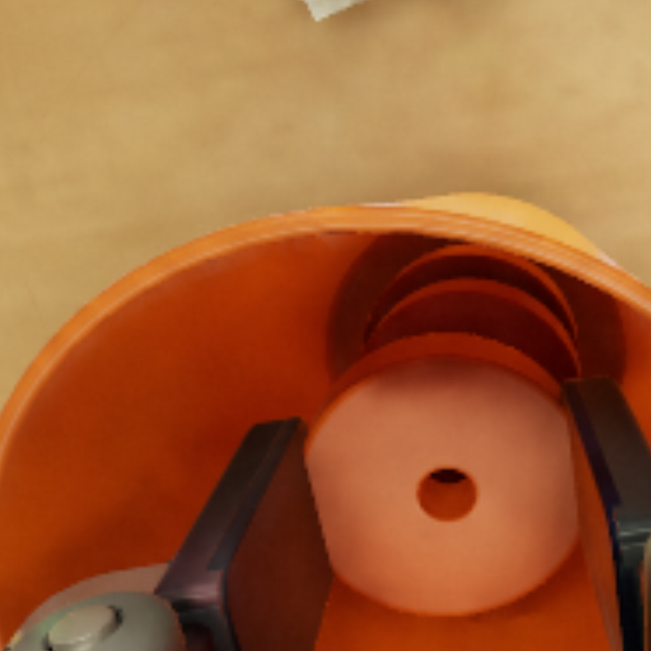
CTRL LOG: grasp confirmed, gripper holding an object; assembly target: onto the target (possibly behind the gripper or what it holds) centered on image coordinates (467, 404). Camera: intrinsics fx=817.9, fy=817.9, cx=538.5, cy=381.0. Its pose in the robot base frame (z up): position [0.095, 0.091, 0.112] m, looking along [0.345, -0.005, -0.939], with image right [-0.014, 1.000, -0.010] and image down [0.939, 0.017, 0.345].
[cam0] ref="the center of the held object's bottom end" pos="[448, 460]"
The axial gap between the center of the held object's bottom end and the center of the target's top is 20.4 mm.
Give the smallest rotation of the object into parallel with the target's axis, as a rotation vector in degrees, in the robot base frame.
[6, -1, 0]

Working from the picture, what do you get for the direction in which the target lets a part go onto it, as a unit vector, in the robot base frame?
[0.00, 0.00, -1.00]

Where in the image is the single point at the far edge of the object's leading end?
[419, 573]

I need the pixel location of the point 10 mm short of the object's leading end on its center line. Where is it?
[446, 496]

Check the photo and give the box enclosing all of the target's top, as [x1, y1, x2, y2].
[350, 291, 583, 505]

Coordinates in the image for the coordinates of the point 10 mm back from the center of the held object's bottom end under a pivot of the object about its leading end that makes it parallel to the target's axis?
[439, 495]
